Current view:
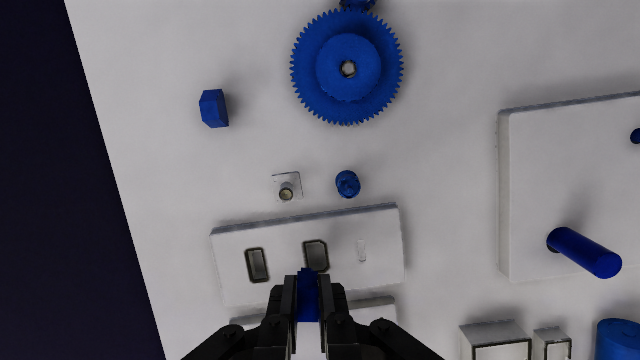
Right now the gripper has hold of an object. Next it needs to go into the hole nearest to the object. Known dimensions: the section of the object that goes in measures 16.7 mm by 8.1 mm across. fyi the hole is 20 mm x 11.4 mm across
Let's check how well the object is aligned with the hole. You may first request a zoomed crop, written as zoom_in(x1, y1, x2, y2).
zoom_in(270, 220, 370, 320)
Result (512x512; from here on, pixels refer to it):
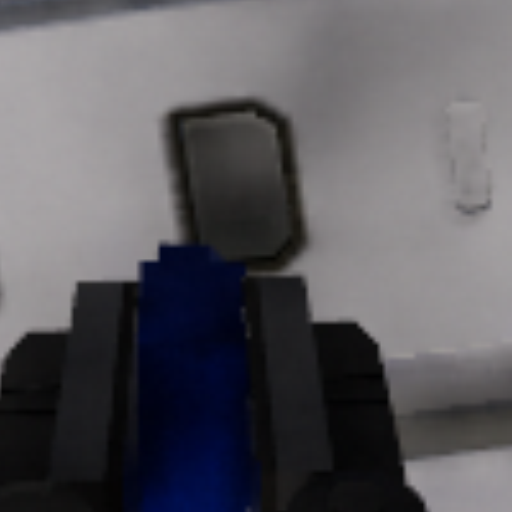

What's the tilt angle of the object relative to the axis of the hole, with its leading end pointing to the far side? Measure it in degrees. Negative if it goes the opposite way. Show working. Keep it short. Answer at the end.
If it were straight, the object would be seen about 30° from end-on
It's seen about 30° from end-on
Its tail end leans 30 - 30 = 0°
Answer: 0

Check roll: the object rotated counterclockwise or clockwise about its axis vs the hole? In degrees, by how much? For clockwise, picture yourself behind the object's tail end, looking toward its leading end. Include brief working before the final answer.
Across its leading end, its midline runs from (155, 307) to (223, 308)
Matched to the hole, that would run from (156, 313) to (223, 302)
So it's rolled about 10° clockwise
Answer: Clockwise, 10 degrees

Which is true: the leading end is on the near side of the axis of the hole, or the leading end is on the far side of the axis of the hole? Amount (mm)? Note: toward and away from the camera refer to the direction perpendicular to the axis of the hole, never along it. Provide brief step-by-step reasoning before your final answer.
Leading end at (189, 308), hole at (237, 190)
Gap along the axis ≈ 11.3 mm
Pushed straight in, it lands at (189, 260)
Its miss has a component of 68.2 px to the far side
Scale that way ≈ 7.5 px/mm
Offset = 68.2 / 7.5 = 9.1 mm
Answer: Far side, 9.1 mm
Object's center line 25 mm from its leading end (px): (193, 432)
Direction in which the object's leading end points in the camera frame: [-0.05, -0.25, 0.97]
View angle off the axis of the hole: 26 degrees
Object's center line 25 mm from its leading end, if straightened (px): (190, 432)
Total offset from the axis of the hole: 11.0 mm
